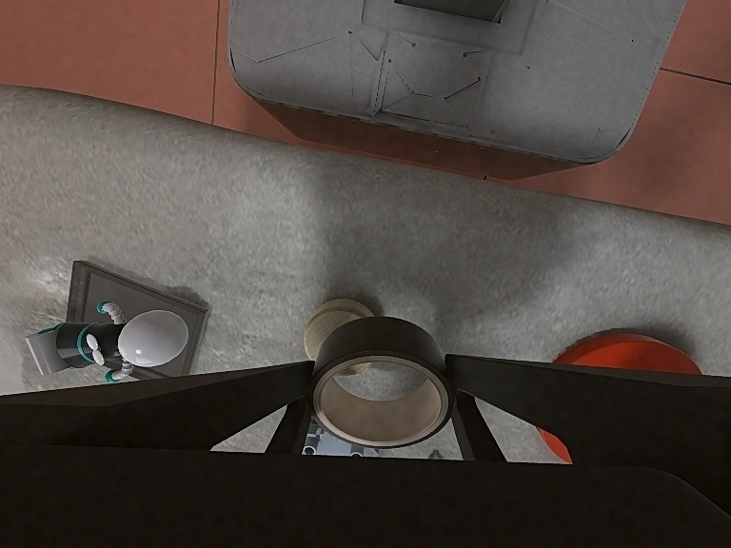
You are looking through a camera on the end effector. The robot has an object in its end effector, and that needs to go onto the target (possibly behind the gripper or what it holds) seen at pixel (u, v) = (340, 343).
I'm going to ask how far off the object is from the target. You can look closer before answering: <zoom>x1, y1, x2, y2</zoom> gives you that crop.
<zoom>260, 240, 530, 510</zoom>
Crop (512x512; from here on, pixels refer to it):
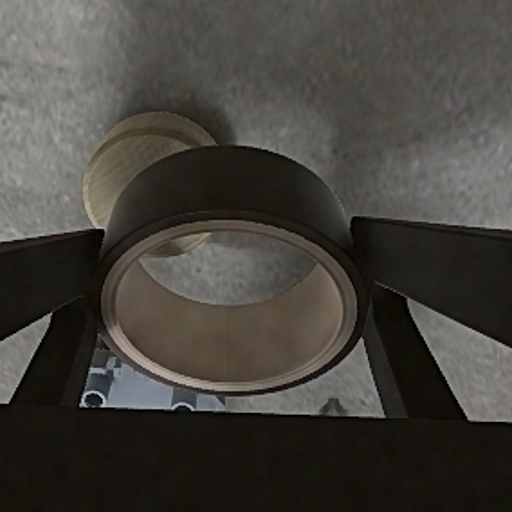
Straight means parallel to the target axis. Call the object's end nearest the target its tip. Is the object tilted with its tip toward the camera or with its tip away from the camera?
It's tilted 13° with its tip toward the camera.
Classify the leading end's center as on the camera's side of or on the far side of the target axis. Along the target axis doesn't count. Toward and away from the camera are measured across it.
Far side
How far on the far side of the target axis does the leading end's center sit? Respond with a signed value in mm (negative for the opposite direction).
2.7
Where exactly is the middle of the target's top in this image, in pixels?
(153, 197)
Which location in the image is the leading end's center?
(227, 240)
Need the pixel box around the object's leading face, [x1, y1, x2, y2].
[109, 143, 347, 318]
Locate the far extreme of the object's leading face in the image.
(212, 317)
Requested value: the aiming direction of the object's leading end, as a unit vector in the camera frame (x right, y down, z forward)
[0.05, -0.45, 0.89]
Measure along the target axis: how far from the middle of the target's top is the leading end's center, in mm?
8.4 mm
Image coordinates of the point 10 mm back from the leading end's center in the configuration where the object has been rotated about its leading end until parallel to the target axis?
(227, 272)
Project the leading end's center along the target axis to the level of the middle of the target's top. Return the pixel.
(226, 218)
